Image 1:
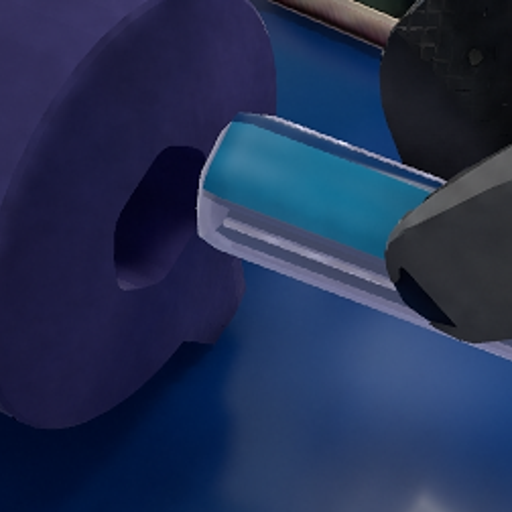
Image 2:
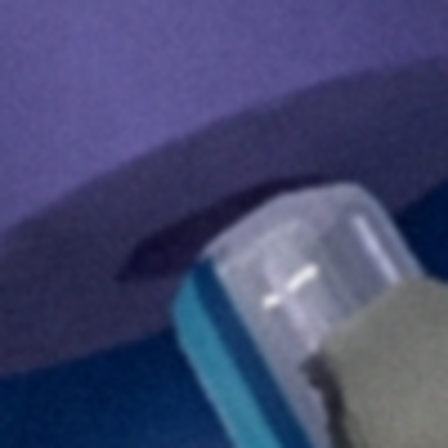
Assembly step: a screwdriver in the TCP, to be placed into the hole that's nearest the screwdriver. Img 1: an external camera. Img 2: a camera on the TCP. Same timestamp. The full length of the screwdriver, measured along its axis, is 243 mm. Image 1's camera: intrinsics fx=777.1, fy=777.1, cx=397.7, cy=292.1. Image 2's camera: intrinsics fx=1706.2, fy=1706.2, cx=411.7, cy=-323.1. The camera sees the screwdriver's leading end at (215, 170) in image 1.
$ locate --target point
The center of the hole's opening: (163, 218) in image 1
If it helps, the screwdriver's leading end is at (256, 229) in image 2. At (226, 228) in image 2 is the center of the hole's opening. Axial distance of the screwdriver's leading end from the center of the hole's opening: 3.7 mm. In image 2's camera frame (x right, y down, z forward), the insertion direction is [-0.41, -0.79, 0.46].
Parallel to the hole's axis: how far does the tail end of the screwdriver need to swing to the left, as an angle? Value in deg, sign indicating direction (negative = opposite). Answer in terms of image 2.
8

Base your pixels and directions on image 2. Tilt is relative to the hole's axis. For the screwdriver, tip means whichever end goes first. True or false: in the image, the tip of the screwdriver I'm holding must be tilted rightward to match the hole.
True

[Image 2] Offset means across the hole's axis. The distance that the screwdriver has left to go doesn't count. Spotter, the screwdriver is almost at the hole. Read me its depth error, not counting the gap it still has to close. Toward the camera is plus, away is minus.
+9.8 mm

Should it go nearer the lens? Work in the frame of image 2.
No

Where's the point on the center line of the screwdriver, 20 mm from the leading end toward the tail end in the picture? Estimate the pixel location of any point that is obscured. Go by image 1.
(336, 216)

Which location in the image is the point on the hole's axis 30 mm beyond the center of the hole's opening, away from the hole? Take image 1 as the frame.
(337, 297)

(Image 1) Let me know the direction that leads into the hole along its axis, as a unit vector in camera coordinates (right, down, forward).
[-0.90, -0.40, 0.15]

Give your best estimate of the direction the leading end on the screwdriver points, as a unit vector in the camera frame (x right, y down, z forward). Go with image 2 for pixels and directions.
[-0.54, -0.70, 0.46]

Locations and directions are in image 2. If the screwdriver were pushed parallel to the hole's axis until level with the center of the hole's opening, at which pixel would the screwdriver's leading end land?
(243, 195)

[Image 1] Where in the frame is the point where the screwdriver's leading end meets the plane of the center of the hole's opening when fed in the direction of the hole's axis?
(194, 161)
